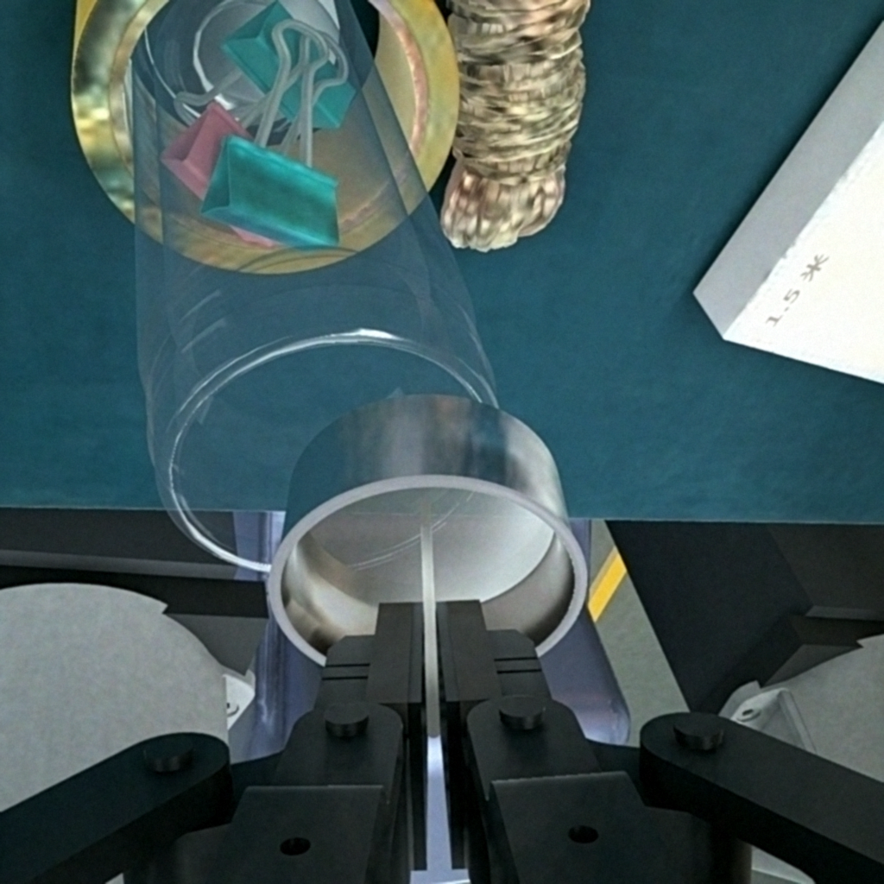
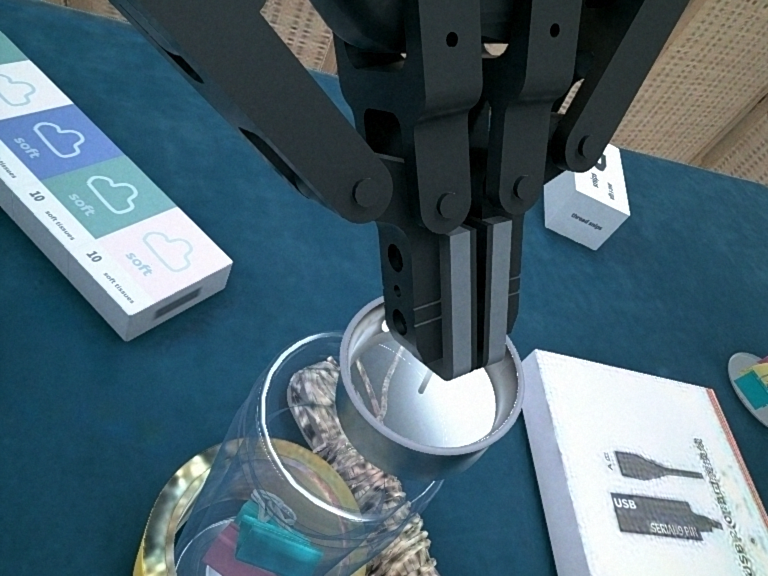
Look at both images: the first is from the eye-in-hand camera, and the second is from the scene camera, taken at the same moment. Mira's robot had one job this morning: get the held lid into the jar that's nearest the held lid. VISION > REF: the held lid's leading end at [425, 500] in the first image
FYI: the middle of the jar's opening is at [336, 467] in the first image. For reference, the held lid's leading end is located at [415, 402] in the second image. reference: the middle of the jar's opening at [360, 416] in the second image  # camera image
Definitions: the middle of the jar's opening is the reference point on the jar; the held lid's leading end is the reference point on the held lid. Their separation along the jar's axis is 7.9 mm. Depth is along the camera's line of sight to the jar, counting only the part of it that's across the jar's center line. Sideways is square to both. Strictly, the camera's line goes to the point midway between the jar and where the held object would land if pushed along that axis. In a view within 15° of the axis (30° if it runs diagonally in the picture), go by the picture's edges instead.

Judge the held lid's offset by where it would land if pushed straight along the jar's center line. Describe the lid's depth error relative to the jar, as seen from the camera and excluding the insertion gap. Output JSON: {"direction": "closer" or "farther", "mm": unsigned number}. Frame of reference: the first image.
{"direction": "farther", "mm": 5.3}
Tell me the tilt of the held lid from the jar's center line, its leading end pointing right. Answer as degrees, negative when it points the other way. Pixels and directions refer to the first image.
+10
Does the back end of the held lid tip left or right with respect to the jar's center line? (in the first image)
left
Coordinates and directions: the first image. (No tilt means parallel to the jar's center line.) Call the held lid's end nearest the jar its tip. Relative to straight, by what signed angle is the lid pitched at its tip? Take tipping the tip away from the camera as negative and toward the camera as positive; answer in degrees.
-6°
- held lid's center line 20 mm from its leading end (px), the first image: [428, 586]
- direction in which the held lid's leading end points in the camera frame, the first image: [-0.04, -0.65, 0.76]
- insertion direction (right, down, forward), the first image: [-0.22, -0.69, 0.69]
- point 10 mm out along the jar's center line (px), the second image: [372, 400]
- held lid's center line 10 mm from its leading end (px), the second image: [423, 385]
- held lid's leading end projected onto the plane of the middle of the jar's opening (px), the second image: [404, 414]
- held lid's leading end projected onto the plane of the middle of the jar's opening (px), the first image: [416, 468]
